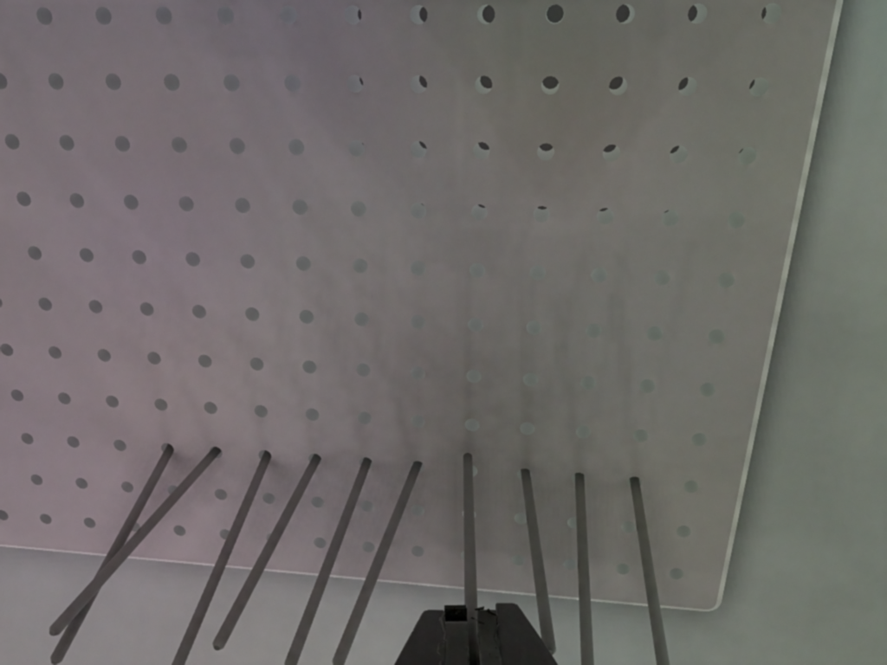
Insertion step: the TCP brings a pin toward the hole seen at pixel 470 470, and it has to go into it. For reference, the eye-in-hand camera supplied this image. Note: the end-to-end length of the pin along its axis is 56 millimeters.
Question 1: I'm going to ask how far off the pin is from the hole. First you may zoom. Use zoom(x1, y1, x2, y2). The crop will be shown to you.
zoom(380, 410, 570, 600)
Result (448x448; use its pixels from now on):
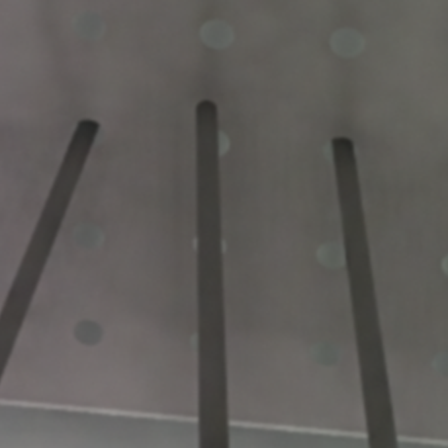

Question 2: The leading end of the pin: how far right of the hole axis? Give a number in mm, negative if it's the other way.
-1.1

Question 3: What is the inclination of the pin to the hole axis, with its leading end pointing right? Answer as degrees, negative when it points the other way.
-6

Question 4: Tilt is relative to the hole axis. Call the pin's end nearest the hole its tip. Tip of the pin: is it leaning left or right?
Left.

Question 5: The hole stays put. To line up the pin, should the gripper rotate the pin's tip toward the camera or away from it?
Rotate the tip 6° toward the camera.

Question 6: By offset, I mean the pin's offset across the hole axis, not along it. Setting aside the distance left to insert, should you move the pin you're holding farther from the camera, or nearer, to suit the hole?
Farther

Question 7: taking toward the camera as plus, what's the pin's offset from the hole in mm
+3.7 mm
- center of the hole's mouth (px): [213, 142]
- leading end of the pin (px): [206, 106]
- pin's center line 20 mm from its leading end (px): [209, 246]
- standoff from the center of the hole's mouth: 0.8 mm
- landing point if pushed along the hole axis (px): [207, 100]
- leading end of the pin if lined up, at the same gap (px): [212, 148]
